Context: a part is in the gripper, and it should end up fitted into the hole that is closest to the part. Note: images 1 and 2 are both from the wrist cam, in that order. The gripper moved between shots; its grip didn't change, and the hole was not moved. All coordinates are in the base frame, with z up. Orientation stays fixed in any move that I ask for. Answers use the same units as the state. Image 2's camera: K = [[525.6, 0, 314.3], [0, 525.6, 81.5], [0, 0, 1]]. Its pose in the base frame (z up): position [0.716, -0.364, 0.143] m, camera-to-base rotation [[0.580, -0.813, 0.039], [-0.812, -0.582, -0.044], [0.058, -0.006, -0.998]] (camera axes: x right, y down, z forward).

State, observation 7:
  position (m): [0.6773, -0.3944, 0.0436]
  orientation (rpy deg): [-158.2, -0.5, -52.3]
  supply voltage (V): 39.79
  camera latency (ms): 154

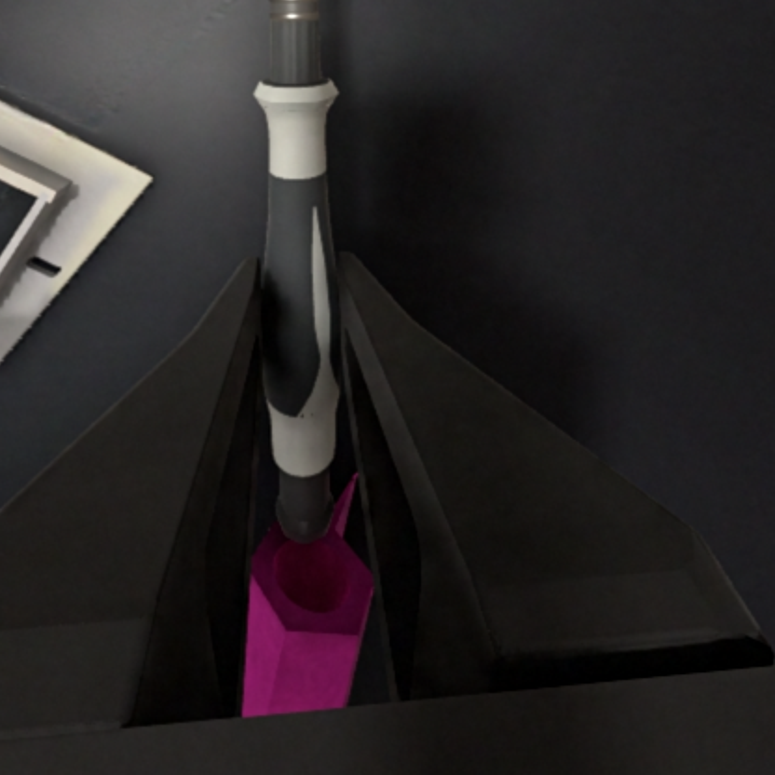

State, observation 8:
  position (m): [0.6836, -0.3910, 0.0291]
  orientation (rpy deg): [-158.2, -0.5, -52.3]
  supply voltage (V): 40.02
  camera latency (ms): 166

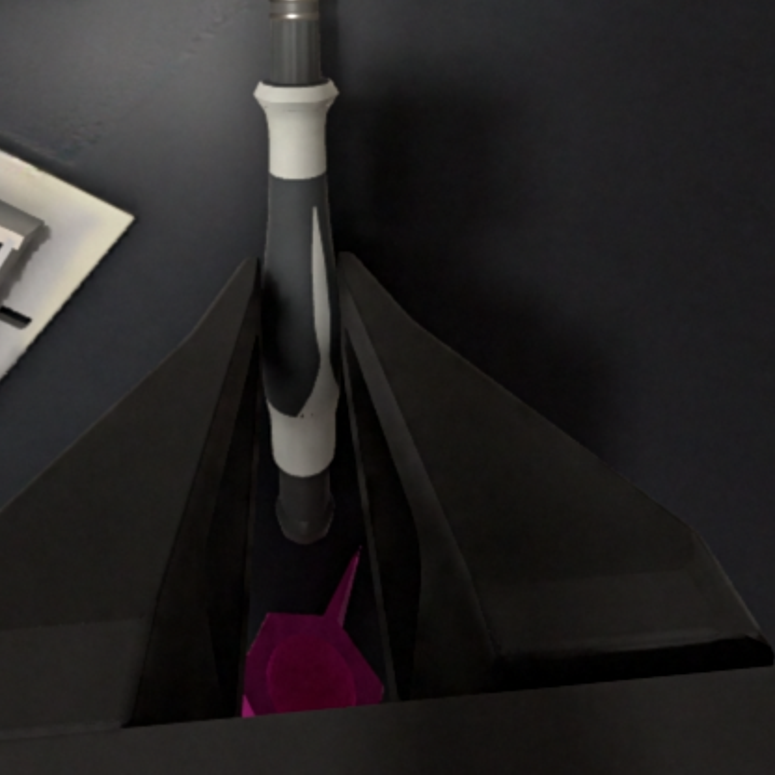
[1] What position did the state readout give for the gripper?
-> [0.6836, -0.3910, 0.0291]
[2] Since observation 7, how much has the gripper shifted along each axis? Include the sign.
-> [0.0063, 0.0034, -0.0145]
